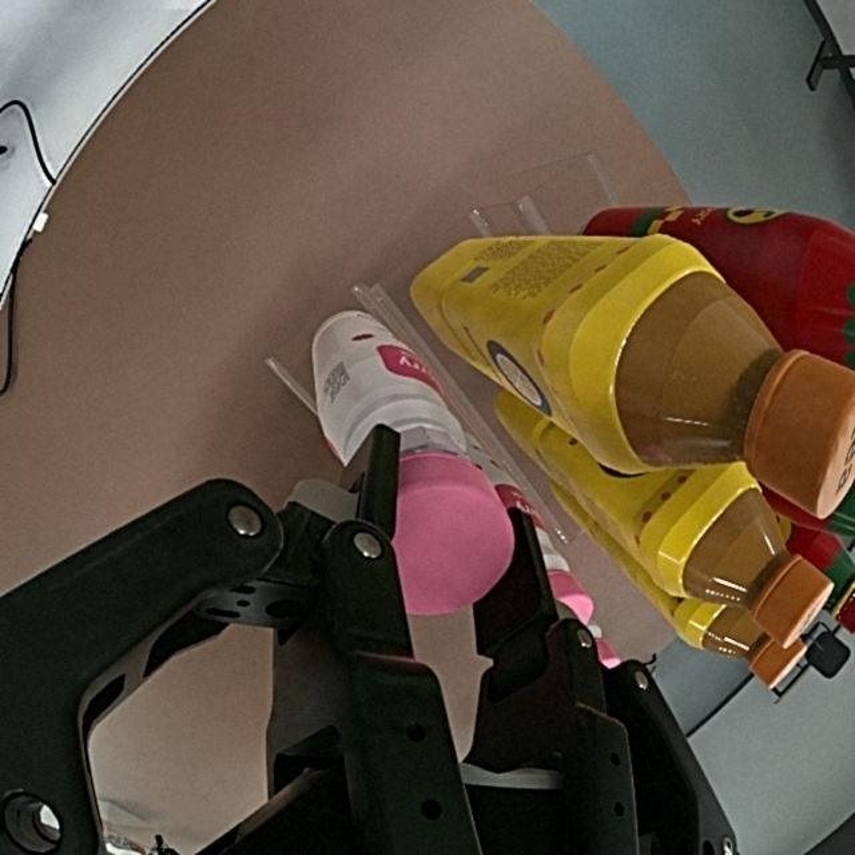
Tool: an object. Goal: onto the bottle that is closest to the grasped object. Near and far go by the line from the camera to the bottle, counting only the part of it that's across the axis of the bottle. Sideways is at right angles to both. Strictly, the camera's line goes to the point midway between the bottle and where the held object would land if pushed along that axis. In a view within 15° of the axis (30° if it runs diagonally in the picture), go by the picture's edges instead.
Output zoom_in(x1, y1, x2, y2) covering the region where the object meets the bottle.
zoom_in(300, 380, 520, 600)
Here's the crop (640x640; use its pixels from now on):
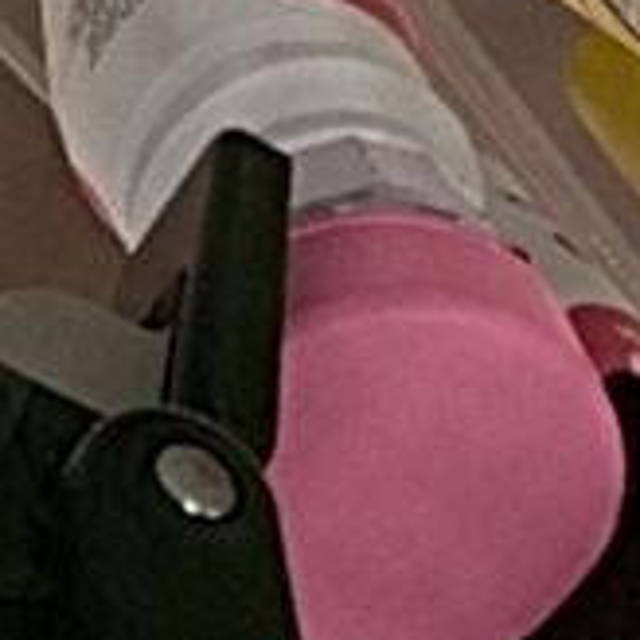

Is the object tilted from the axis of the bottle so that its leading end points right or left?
right

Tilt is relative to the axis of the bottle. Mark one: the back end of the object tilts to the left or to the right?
left

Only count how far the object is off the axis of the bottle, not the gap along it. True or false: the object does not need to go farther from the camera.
False

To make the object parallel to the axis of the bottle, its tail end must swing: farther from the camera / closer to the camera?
farther

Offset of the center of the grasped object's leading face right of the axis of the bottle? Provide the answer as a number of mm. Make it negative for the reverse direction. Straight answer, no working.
-3

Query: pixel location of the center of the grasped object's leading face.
(367, 399)

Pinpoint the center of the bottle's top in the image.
(367, 333)

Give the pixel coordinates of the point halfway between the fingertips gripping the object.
(399, 342)

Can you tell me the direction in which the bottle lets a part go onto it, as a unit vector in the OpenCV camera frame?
[-0.28, -0.38, 0.88]

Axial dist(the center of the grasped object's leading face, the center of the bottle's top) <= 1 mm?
no

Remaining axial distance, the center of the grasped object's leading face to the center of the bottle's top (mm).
11 mm

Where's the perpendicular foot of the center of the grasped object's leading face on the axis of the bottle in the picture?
(400, 395)

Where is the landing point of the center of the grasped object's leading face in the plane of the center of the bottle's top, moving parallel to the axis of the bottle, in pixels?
(336, 336)

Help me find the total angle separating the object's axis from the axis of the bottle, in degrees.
11 deg

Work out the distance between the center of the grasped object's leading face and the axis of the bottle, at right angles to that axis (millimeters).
3 mm
